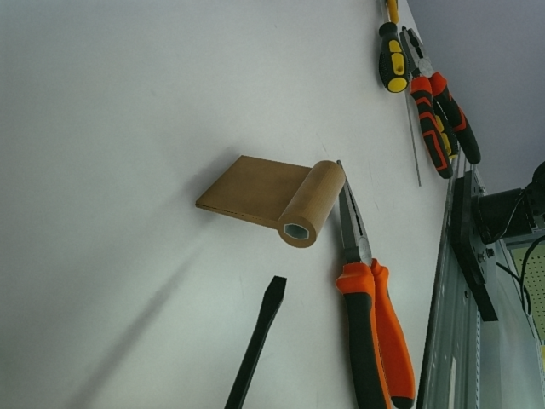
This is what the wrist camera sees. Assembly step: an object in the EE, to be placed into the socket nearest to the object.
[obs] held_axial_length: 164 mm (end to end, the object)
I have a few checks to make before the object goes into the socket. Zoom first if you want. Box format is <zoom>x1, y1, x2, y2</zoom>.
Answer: <zoom>200, 190, 370, 360</zoom>
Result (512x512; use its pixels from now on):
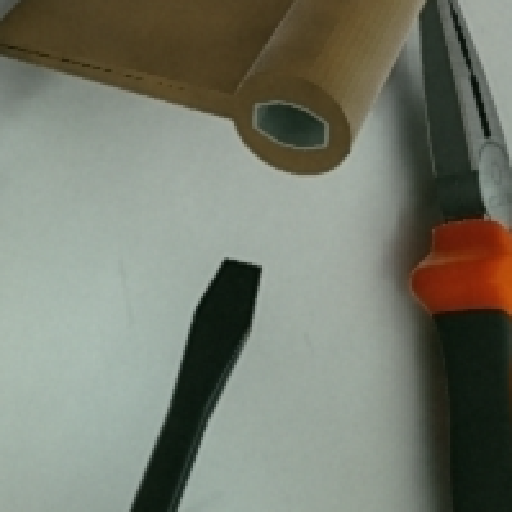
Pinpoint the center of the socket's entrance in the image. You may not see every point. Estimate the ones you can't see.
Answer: (290, 125)
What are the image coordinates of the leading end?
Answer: (243, 264)
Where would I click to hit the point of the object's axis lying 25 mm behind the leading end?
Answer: (180, 437)
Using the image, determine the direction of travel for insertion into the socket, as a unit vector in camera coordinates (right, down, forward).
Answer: [0.38, -0.54, 0.75]
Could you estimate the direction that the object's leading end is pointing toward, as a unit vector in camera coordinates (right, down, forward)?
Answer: [0.28, -0.59, 0.75]
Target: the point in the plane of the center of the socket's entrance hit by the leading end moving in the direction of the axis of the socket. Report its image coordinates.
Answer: (284, 188)
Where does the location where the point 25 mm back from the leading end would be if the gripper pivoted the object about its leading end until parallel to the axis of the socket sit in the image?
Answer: (156, 424)
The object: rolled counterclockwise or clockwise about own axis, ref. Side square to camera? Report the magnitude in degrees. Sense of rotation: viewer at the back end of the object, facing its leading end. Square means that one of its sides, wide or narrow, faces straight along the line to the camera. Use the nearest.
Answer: counterclockwise, 12 degrees
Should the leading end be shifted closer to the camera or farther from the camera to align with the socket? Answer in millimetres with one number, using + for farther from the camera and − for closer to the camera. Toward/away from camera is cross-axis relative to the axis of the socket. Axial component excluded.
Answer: -10.3
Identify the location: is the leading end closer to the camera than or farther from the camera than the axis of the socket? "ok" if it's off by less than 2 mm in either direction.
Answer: farther
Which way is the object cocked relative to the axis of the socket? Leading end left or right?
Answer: left
